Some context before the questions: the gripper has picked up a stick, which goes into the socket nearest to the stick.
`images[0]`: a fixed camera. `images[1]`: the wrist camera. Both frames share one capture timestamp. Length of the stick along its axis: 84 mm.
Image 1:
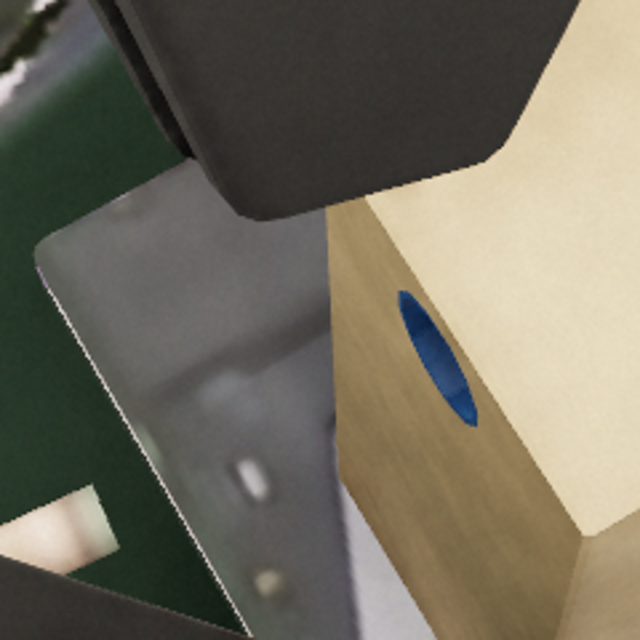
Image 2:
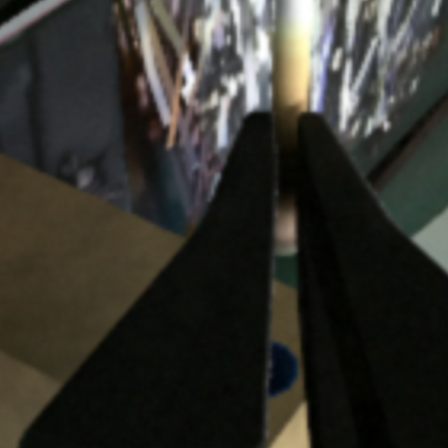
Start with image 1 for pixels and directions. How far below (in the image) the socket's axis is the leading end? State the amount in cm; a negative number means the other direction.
-0.17

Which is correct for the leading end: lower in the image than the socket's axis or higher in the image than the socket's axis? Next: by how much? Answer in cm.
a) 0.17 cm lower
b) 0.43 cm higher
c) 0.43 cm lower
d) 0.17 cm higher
d

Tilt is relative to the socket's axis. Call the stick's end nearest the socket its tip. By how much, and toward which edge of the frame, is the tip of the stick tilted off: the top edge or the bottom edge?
4° toward the bottom edge

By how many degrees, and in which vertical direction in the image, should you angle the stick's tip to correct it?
4° up

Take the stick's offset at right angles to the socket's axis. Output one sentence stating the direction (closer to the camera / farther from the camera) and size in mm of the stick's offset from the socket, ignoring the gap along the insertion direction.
The stick is 1.9 mm closer to the camera.

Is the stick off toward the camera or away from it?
toward

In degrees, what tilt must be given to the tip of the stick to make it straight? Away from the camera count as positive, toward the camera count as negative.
+4°

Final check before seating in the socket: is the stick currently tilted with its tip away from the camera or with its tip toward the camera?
It is tilted with its tip 4° toward the camera.
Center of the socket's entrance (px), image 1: [437, 358]
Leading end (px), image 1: [105, 516]
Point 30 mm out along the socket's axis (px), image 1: [63, 568]
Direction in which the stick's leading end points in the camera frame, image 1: [0.90, -0.39, 0.18]
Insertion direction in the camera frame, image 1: [0.86, -0.45, 0.26]
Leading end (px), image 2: [282, 244]
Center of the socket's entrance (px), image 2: [261, 368]
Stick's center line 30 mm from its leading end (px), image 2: [291, 57]
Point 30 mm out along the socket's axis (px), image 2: [264, 220]
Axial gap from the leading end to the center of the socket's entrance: 2.59 cm
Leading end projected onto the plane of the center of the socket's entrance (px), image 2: [278, 370]
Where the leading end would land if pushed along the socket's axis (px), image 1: [430, 335]
